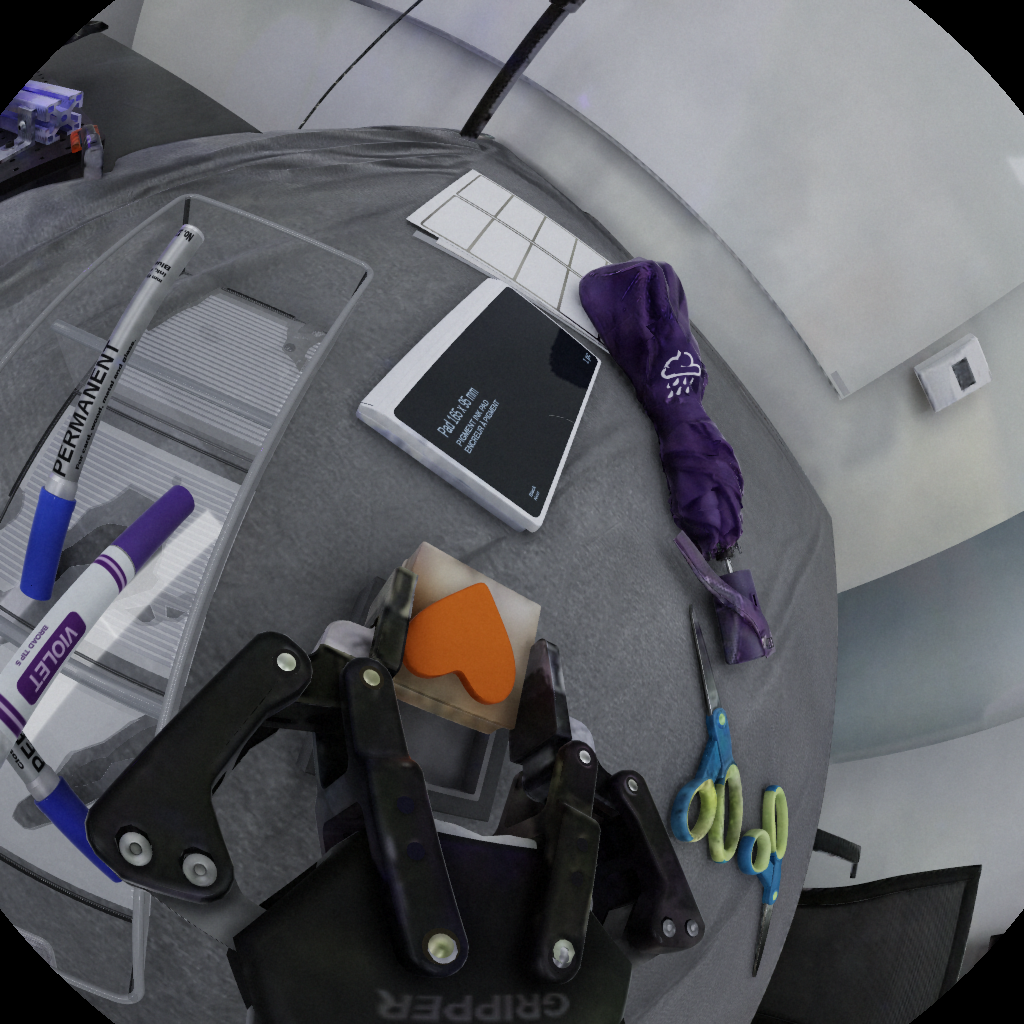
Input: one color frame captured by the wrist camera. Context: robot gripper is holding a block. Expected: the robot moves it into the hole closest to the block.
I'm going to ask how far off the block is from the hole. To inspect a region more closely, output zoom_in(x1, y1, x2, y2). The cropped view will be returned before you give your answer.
zoom_in(140, 420, 590, 870)
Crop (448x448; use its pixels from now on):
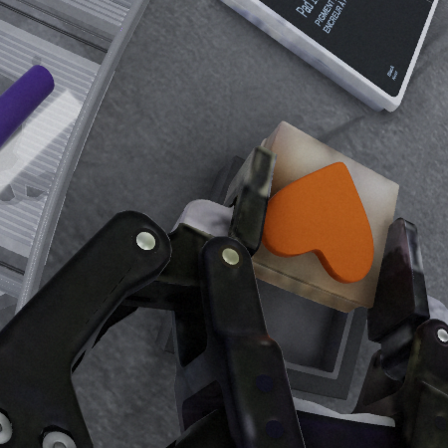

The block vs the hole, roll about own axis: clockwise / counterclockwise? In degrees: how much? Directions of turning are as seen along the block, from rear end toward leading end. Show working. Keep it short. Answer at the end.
Across its leading end, its midline runs from [239, 196] to [360, 253]
Matched to the hole, that would run from [238, 198] to [360, 251]
So it's rolled about 3° clockwise
Answer: Clockwise, 3°

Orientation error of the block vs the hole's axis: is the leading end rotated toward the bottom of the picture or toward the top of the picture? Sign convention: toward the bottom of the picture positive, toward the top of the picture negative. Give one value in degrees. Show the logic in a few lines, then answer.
Leading end at [302, 227]
20 mm back along its center line: [330, 212]
If it were straight, that would be at [328, 219]
The difference has a component of 6.5 px toward the top of the picture
At about 3.12 px/mm, that's 6.5 / 3.12 = 2.1 mm
Its rear end leans asin(2.1 / 20) = 6° that way, so its leading end points toward the bottom of the picture
Answer: +6

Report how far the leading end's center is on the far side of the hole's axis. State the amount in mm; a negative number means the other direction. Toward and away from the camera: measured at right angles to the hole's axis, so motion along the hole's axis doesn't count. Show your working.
Leading end at [302, 227], hole at [292, 300]
Gap along the axis ≈ 26.1 mm
Pushed straight in, it lands at [276, 235]
Its miss has a component of 7.4 px to the near side
Scale that way ≈ 2.3 px/mm
Offset = 7.4 / 2.3 = 3.2 mm
Answer: -3.2

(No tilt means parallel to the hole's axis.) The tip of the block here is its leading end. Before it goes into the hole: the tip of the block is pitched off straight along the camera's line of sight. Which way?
Toward the lens

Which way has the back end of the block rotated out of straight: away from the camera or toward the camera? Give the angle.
Away from the camera, 3°

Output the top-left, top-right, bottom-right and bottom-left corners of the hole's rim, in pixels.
[252, 220], [360, 264], [332, 373], [212, 339]

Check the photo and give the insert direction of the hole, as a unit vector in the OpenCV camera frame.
[-0.54, 0.38, 0.75]

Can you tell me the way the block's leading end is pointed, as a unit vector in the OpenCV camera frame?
[-0.56, 0.47, 0.68]
